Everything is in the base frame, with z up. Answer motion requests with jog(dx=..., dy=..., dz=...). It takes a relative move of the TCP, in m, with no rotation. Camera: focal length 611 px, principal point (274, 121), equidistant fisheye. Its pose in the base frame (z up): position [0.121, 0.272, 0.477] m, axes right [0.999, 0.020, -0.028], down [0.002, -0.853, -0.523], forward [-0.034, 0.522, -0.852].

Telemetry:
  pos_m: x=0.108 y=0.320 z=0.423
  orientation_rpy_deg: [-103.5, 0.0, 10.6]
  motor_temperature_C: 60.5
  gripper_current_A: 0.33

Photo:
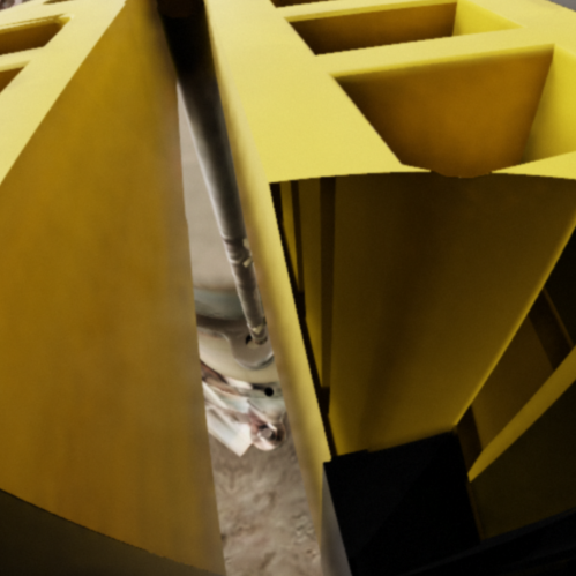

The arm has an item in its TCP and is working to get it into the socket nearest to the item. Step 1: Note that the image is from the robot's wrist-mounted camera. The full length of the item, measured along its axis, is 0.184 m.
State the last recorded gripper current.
0.33 A
